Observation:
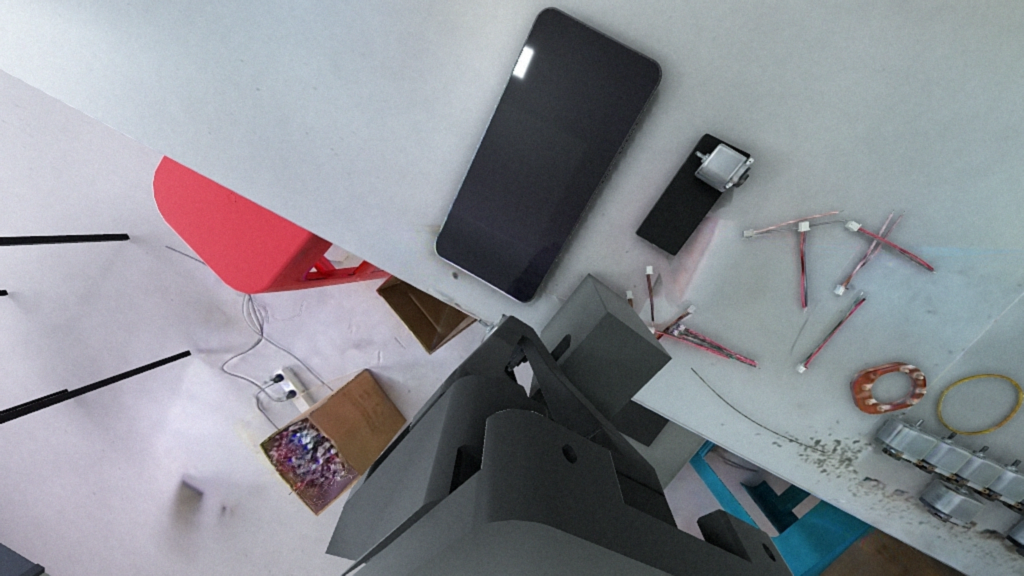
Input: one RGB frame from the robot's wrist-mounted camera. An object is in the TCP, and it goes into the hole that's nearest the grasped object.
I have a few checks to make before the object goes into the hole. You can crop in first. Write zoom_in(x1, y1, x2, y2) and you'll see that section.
zoom_in(460, 290, 600, 430)
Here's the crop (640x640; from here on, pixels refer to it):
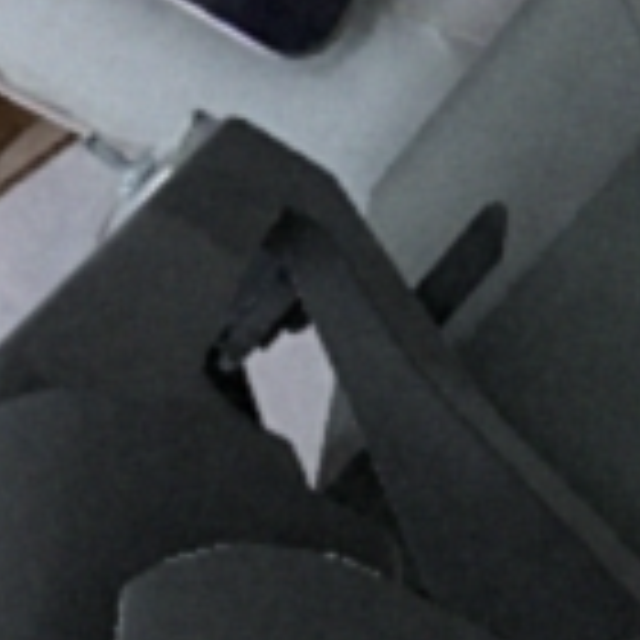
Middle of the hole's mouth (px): (442, 288)
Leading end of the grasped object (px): (315, 304)
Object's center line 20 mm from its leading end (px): (166, 195)
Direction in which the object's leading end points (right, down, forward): [0.79, 0.60, 0.12]
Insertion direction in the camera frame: [0.81, 0.59, 0.00]
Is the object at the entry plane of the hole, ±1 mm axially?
No
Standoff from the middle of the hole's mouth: 10 mm
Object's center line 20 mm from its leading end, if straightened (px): (165, 193)
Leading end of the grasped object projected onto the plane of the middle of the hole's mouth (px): (392, 360)
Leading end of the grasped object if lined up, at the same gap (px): (366, 232)
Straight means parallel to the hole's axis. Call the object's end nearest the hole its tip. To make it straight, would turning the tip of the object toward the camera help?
Yes
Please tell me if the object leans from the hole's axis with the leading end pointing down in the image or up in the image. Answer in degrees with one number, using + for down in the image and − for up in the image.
0
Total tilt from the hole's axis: 7°
